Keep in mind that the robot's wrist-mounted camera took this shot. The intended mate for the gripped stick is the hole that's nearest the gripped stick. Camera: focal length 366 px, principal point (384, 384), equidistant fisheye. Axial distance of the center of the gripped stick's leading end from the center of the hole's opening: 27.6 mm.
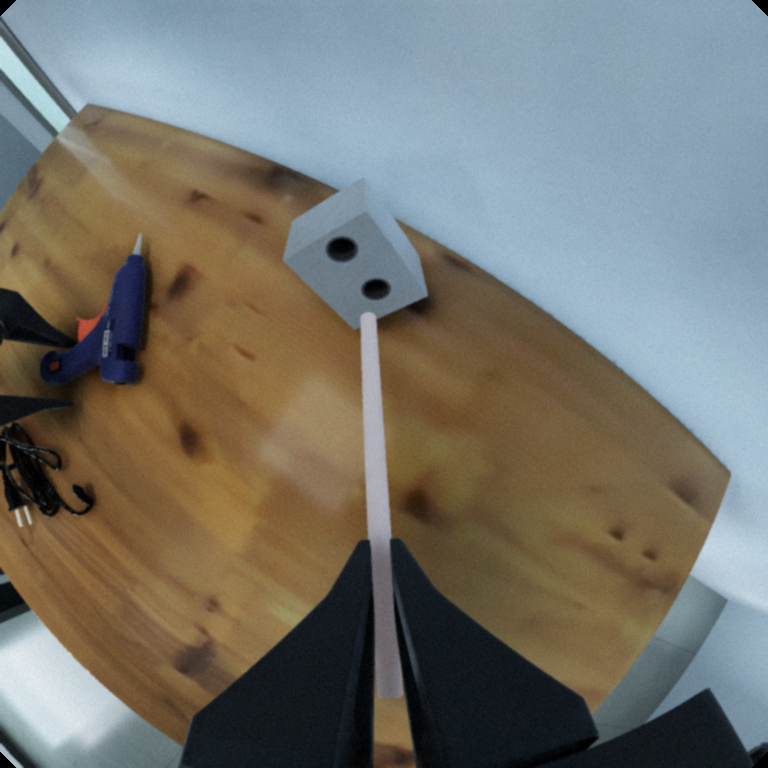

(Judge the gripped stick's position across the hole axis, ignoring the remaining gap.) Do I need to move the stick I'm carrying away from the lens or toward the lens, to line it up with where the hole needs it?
I need to move it away from the lens.
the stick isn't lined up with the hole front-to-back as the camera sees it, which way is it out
forward, toward the camera
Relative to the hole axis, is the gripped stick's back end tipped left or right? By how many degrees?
0°
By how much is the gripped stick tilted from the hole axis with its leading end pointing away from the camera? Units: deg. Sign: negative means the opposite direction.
4
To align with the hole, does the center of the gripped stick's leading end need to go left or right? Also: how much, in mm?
4.8 mm right
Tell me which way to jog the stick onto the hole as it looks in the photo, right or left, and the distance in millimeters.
Right, 4.8 millimeters
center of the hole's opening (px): (376, 289)
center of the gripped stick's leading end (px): (368, 317)
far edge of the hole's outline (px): (376, 298)
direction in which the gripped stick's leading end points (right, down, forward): [-0.06, -0.79, 0.61]
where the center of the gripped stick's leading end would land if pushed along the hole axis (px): (366, 279)
